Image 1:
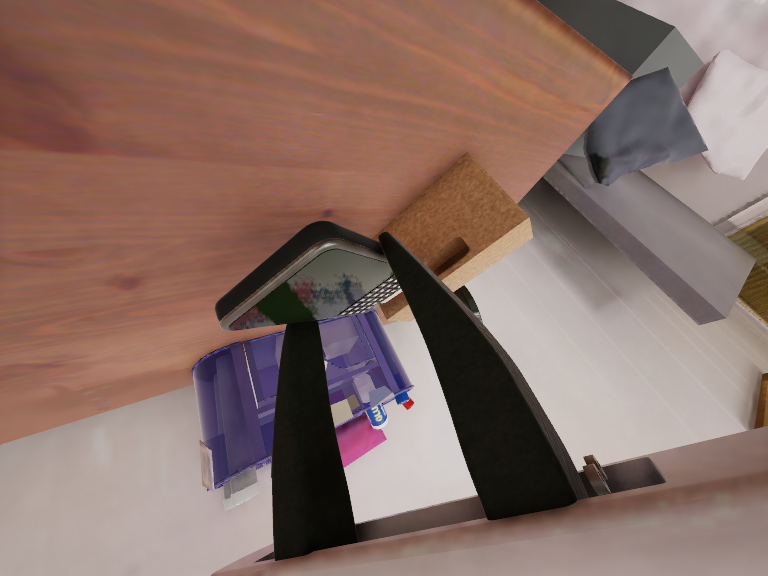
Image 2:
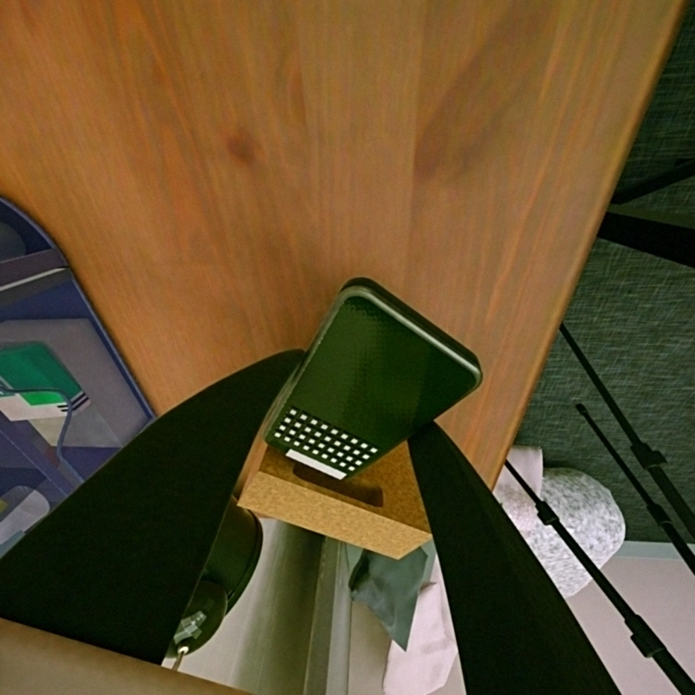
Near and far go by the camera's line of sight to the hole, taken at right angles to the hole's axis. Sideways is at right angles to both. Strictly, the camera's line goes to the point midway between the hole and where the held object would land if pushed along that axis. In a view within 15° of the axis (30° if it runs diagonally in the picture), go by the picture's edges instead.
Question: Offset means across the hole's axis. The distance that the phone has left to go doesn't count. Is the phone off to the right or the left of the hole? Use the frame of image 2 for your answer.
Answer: It's off to the left.
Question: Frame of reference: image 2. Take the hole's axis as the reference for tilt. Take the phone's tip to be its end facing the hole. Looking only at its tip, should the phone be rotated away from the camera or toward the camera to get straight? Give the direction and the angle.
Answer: Toward the camera, 7°
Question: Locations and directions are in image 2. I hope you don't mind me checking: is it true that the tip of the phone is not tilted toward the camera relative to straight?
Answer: Yes
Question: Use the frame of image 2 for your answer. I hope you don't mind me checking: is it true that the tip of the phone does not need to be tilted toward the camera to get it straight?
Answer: No
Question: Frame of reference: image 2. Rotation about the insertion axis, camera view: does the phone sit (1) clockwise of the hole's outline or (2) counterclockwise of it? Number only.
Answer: 1
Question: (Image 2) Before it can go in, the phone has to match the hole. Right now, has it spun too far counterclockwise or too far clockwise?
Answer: clockwise
